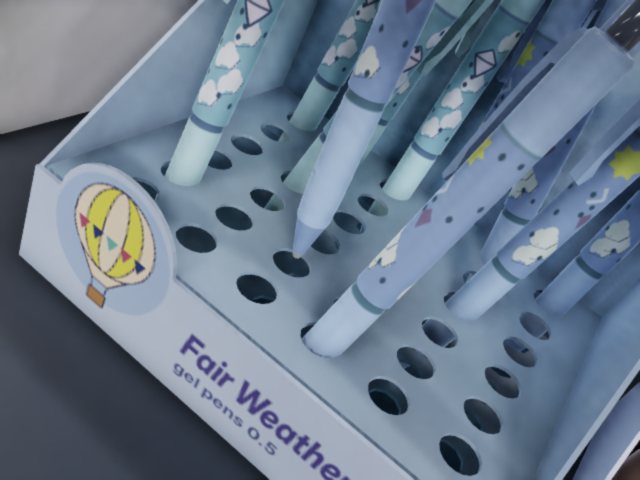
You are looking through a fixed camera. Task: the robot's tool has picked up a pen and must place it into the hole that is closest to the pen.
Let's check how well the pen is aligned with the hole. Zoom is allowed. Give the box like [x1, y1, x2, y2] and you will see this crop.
[210, 190, 340, 320]
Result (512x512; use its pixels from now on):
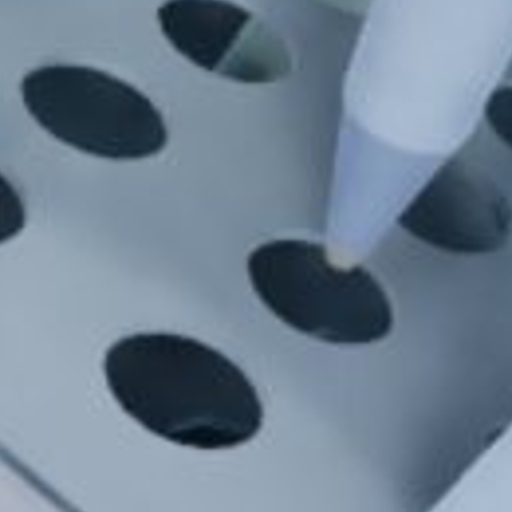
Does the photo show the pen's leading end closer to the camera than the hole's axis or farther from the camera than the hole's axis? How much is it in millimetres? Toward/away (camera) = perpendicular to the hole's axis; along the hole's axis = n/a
closer, 0.4 mm
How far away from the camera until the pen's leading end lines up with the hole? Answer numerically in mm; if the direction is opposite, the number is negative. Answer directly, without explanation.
0.4
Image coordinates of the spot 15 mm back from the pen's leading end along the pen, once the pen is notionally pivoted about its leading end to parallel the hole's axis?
[416, 104]
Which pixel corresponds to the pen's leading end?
[339, 260]
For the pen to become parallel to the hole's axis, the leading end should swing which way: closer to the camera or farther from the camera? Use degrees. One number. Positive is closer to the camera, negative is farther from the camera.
-3.0
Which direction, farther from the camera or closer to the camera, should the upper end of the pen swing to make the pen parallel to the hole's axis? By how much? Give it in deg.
closer, 3.0 degrees
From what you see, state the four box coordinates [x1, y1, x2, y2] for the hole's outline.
[247, 230, 397, 344]
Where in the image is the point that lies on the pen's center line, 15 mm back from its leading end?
[412, 95]
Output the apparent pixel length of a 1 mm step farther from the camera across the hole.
8.5
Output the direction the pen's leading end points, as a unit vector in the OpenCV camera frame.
[-0.35, 0.77, 0.53]
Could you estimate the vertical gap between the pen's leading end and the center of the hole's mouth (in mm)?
3.1 mm
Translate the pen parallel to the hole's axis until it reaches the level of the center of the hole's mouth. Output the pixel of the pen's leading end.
[324, 290]
